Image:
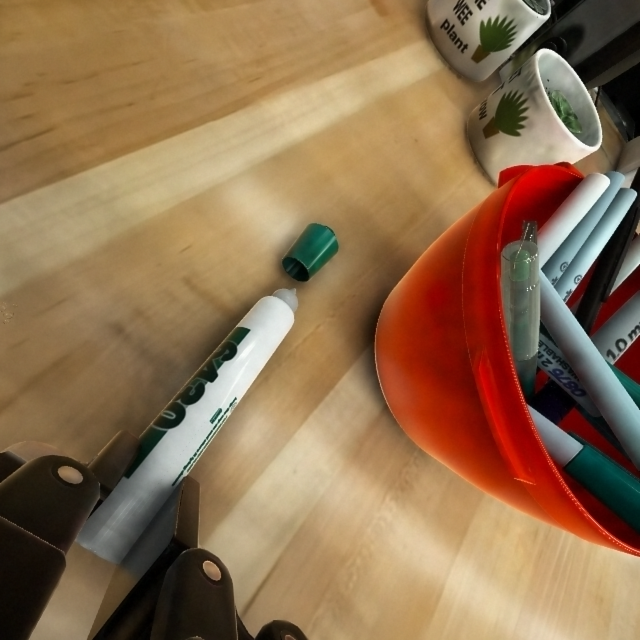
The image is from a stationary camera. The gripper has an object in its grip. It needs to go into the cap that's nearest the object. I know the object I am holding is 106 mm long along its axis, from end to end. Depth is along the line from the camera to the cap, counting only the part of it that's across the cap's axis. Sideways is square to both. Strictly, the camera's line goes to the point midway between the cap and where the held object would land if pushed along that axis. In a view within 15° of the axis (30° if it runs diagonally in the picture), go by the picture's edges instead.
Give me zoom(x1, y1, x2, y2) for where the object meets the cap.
zoom(210, 230, 340, 360)
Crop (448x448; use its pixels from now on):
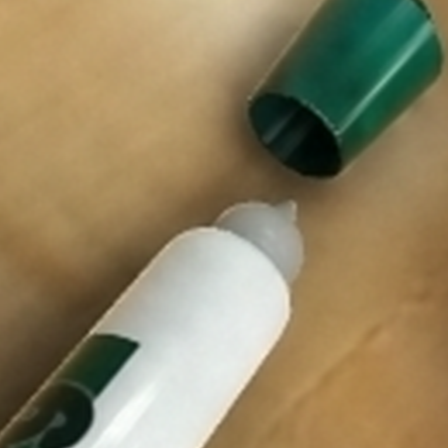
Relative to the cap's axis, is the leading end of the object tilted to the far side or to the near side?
Far side
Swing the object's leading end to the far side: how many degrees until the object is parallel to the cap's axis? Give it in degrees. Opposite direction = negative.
-10
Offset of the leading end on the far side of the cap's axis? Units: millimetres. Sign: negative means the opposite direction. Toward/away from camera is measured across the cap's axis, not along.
4
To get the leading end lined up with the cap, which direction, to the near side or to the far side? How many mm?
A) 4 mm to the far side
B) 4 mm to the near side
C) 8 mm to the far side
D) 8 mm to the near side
B
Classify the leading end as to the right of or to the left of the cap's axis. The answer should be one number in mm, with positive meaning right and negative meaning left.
5
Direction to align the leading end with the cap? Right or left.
Left
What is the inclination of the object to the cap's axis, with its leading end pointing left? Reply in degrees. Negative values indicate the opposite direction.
1
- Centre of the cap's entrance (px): (295, 136)
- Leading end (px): (292, 203)
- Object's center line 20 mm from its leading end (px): (212, 305)
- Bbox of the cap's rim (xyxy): [250, 93, 340, 177]
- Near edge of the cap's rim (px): (314, 112)
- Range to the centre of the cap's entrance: 14.7 cm
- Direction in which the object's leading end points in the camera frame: [0.43, -0.66, 0.62]
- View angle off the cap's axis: 58°
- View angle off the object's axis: 50°
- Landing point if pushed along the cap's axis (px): (316, 174)
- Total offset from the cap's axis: 6 mm
